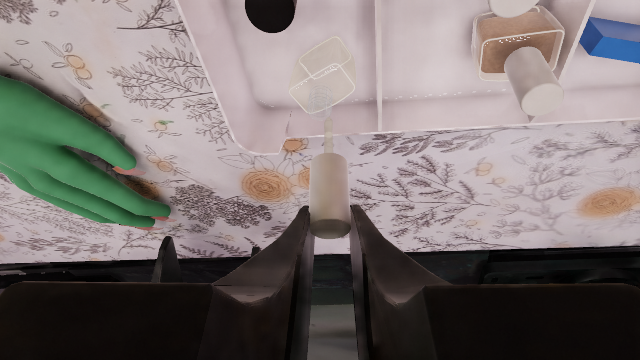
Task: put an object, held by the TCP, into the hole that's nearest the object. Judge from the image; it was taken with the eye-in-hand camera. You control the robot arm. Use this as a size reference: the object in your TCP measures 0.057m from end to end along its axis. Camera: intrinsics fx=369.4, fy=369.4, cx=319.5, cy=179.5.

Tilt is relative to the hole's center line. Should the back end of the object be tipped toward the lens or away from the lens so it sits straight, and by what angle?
Toward the lens, 3°
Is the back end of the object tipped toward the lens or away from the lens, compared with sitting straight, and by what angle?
Away from the lens, 3°
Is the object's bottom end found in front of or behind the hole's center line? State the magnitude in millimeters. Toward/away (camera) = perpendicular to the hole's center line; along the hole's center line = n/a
1 mm in front
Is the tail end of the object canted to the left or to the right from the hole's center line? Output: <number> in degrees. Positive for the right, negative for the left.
4
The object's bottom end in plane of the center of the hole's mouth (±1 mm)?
no
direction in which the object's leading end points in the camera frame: [0.00, -0.80, 0.60]
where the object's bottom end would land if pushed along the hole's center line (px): (328, 112)
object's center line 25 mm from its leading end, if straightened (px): (325, 158)
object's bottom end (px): (328, 118)
